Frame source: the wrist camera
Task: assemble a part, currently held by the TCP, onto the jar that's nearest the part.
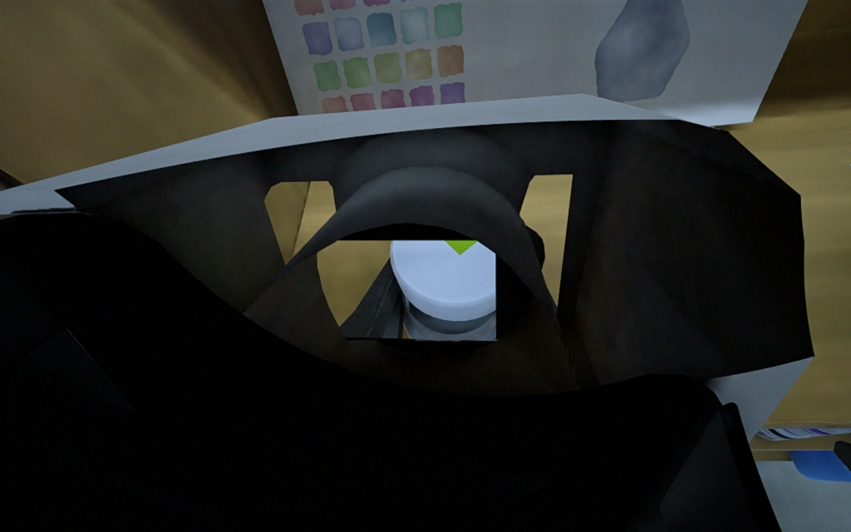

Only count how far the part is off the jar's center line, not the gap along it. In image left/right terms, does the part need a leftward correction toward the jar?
Yes
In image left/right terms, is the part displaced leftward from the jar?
No
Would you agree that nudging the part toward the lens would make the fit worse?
No
